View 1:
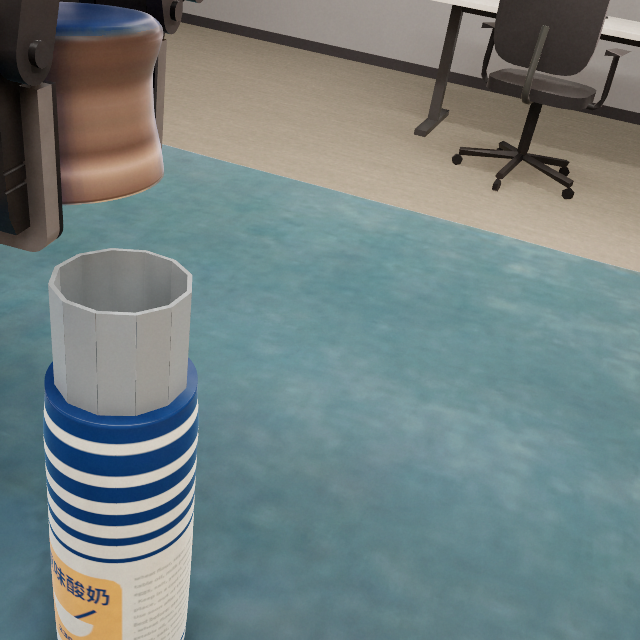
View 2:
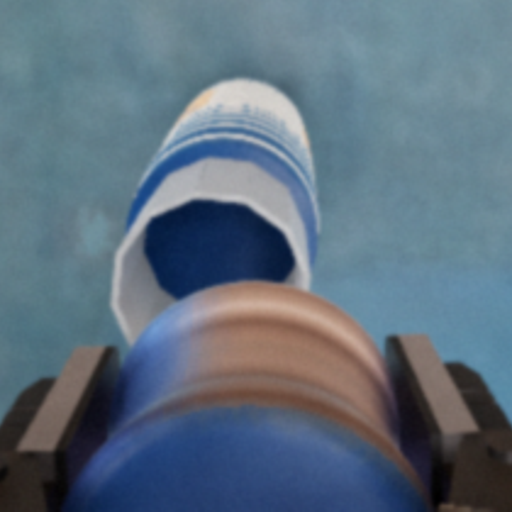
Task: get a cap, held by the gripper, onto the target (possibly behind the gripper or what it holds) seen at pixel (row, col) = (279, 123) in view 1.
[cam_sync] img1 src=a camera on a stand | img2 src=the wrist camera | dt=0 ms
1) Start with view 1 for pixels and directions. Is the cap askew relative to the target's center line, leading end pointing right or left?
Right

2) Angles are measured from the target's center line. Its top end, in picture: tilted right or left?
left

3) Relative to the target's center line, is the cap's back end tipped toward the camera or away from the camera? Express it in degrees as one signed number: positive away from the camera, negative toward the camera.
3

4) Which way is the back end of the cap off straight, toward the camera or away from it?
Away from the camera, by 3°.

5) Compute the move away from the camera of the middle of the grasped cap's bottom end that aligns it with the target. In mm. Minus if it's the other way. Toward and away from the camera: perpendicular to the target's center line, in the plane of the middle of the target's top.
3

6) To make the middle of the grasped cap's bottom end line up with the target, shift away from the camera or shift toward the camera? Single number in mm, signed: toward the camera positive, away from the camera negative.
-3
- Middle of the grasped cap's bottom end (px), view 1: (71, 173)
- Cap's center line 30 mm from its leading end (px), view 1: (56, 49)
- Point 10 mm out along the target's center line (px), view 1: (123, 248)
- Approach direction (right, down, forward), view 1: [-0.14, 0.85, 0.51]
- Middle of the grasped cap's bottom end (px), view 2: (254, 415)
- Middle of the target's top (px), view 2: (210, 289)
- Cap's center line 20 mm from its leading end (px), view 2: (251, 497)
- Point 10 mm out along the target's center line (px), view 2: (206, 308)
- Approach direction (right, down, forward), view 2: [-0.01, -0.07, 1.00]
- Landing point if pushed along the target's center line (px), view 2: (258, 335)
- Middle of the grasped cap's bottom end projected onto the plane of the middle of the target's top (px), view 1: (75, 285)
